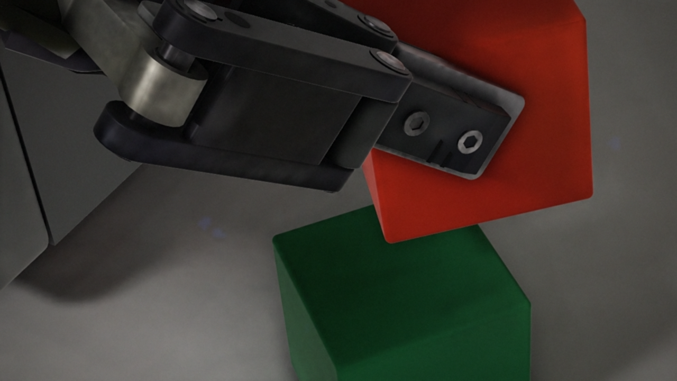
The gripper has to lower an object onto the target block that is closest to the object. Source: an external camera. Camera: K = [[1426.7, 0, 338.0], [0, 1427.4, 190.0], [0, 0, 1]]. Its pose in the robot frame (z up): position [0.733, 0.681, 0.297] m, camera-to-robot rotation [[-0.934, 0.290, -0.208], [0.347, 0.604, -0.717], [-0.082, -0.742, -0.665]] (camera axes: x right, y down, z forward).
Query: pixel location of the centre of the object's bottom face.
(465, 161)
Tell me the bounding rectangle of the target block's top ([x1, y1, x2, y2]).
[269, 177, 534, 370]
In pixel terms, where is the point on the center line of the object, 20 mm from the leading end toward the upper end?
(457, 94)
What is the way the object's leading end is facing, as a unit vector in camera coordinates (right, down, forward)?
[0.14, 0.77, 0.62]
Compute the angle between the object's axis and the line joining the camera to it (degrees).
52°
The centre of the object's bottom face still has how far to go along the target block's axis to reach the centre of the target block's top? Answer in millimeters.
18.7 mm
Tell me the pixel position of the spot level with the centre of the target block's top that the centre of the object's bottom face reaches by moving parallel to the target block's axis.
(467, 217)
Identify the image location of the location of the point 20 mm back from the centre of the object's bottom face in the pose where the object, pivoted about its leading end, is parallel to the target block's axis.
(463, 96)
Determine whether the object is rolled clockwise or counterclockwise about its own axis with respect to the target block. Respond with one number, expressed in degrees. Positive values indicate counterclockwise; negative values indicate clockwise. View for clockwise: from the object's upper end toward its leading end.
-10
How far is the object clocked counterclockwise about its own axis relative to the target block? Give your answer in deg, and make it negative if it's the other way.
-10
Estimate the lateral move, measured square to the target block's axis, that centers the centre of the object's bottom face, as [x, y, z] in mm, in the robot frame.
[22.8, 9.0, 0.0]
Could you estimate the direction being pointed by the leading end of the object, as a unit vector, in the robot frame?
[-0.04, 0.07, -1.00]
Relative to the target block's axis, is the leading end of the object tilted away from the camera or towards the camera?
Towards
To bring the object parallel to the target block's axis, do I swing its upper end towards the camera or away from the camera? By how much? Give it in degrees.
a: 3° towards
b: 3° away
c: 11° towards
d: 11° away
a
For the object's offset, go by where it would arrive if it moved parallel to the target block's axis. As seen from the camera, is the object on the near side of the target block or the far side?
far
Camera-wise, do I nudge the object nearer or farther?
nearer
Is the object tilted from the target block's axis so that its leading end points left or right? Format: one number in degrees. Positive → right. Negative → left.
4
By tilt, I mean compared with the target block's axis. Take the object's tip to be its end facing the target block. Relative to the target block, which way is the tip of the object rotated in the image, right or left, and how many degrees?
Right, 4 degrees
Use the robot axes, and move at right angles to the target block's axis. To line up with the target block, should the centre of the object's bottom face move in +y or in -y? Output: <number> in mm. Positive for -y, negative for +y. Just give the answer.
-9.0
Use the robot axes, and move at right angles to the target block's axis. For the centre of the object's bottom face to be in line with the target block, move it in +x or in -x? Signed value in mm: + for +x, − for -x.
22.8
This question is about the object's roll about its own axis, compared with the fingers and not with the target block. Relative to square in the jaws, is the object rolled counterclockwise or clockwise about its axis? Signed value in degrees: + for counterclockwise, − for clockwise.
-13
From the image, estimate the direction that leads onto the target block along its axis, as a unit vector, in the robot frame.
[0.00, 0.00, -1.00]
